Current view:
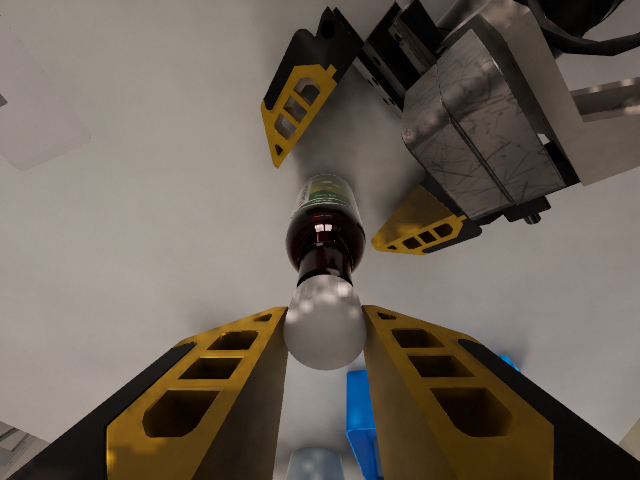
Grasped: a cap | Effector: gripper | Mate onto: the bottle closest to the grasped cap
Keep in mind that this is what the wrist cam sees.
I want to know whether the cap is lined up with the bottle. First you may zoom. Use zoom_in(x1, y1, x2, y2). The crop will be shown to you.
zoom_in(250, 230, 400, 380)
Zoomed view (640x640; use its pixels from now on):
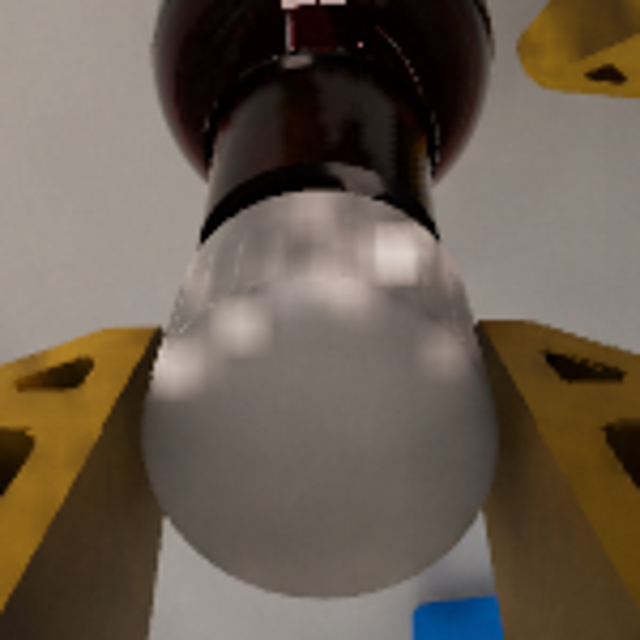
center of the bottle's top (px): (319, 259)
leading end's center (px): (322, 329)
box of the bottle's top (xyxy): [197, 162, 441, 344]
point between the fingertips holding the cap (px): (320, 369)
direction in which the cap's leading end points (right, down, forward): [0.04, -0.21, 0.98]
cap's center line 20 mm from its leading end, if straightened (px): (320, 515)
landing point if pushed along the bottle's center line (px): (322, 277)
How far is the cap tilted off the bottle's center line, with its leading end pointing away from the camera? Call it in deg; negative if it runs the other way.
19
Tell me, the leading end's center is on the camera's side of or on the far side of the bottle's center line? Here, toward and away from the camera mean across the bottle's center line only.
far side
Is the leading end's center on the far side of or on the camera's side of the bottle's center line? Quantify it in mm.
far side, 2.7 mm
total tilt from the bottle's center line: 19°
